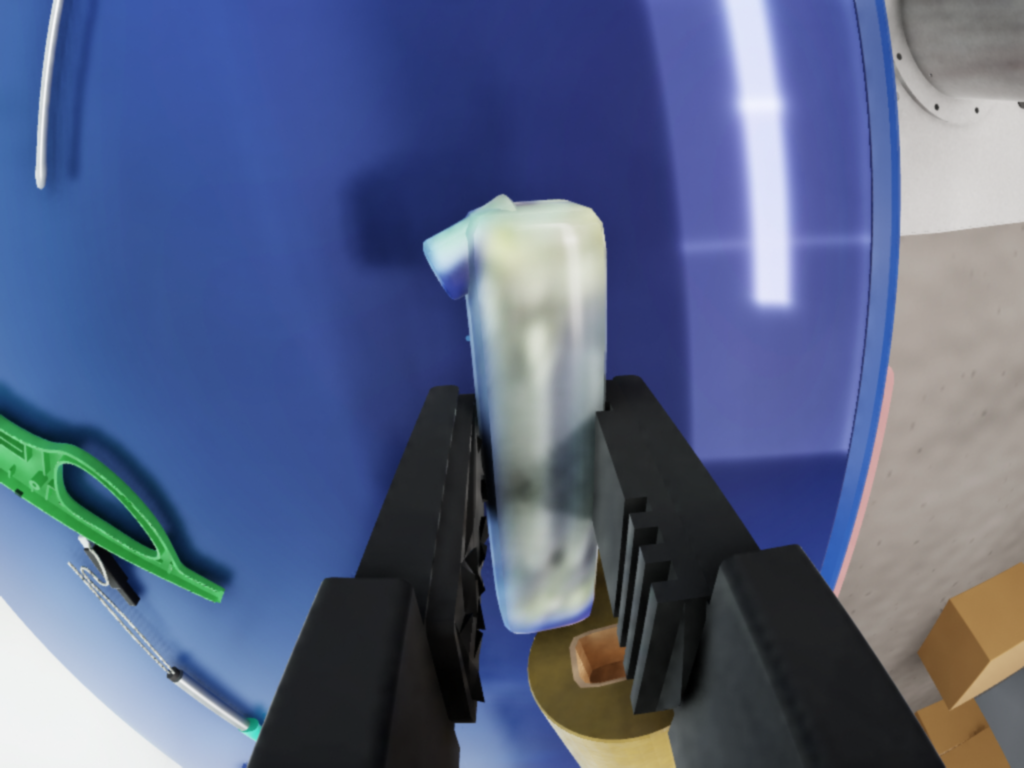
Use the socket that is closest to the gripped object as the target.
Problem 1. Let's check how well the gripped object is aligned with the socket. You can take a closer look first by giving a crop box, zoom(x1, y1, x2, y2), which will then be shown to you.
zoom(360, 258, 870, 768)
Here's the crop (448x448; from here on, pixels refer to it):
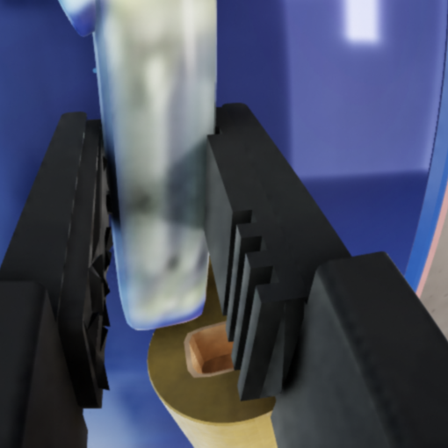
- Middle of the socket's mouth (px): (231, 344)
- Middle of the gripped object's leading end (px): (162, 312)
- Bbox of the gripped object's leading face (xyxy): [123, 290, 203, 336]
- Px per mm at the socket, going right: 5.4
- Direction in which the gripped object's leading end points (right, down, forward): [0.06, 0.90, 0.44]
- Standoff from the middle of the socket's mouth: 8.7 mm
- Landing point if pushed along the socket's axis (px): (174, 337)
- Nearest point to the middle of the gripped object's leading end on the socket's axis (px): (223, 319)
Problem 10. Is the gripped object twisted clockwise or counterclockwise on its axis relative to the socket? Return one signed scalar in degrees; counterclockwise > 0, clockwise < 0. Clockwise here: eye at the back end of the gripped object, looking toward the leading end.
9
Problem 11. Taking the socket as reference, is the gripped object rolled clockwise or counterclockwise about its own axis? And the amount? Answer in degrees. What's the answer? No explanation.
Counterclockwise, 9°
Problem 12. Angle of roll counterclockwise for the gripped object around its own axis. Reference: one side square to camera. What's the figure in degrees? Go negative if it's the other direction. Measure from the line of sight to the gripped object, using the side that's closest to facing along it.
12
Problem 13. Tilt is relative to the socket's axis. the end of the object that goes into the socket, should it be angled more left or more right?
right
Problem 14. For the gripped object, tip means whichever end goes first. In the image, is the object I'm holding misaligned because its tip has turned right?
No
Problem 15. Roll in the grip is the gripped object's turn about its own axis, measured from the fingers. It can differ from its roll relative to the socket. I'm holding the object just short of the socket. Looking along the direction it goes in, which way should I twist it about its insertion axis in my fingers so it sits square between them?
Clockwise
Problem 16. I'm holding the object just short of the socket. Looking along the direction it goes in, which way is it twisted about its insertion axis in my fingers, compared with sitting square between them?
Counterclockwise
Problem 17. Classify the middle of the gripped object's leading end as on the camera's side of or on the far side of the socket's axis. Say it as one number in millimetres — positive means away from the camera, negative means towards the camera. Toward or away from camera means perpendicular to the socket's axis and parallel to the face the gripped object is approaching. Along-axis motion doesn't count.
6.7
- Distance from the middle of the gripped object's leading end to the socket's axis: 11.6 mm
